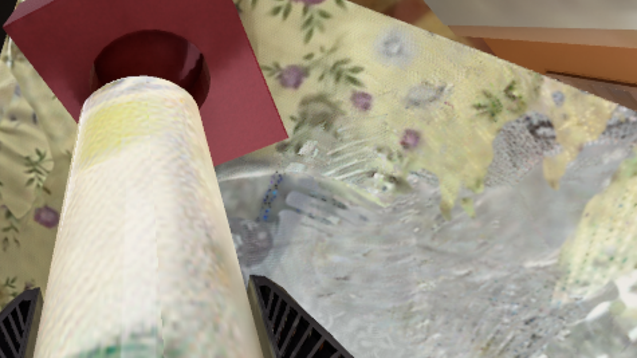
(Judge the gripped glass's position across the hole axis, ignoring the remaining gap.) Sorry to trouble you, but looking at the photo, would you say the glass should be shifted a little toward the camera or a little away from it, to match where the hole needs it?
toward

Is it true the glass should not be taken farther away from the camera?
Yes

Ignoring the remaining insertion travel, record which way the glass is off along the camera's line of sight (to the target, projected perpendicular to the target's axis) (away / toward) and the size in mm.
Away, 11.6 mm

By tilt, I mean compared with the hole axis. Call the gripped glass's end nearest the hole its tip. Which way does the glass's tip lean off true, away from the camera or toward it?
Toward

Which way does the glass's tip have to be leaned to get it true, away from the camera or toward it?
Away

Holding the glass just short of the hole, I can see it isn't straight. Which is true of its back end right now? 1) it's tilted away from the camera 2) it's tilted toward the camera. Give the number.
1

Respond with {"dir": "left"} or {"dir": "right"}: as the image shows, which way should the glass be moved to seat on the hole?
{"dir": "right"}

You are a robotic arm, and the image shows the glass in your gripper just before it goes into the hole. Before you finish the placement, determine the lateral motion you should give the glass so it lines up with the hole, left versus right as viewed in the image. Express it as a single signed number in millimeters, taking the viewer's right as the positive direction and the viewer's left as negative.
+5.4 mm

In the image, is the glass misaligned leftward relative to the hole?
Yes
